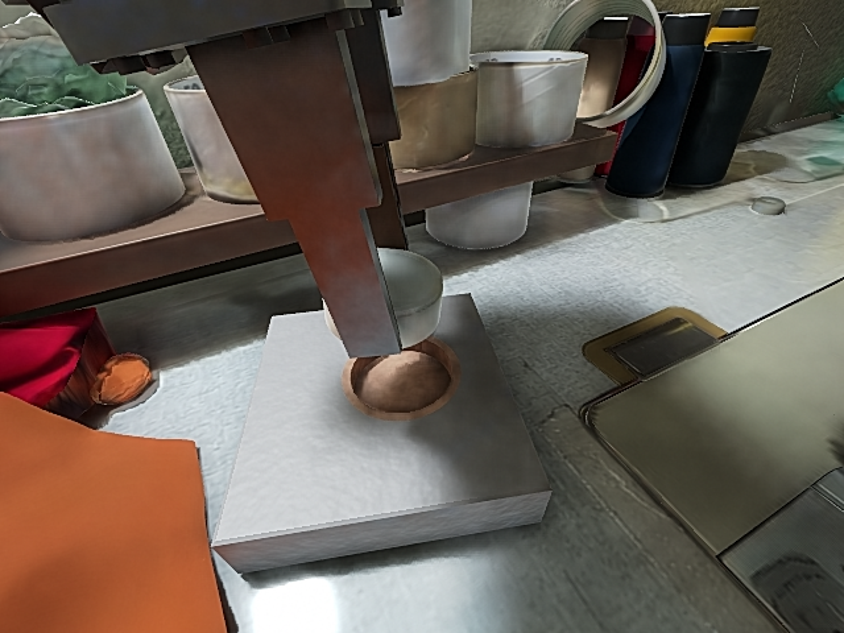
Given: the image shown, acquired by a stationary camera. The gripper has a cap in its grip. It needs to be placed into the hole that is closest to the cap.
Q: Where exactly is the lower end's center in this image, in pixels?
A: [383, 313]

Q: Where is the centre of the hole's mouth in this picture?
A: [401, 370]

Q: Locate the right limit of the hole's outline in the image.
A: [451, 364]

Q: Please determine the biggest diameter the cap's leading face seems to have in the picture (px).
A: 114 px

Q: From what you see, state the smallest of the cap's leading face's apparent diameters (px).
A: 71 px

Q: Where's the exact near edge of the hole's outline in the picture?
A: [407, 412]

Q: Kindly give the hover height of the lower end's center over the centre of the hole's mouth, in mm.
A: 31.8 mm

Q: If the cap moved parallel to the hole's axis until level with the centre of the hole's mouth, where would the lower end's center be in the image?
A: [391, 372]

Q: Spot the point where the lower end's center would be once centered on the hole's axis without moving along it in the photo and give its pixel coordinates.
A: [394, 311]

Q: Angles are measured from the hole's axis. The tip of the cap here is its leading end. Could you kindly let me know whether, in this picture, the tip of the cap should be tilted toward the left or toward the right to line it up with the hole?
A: The tip should be tilted toward the right.
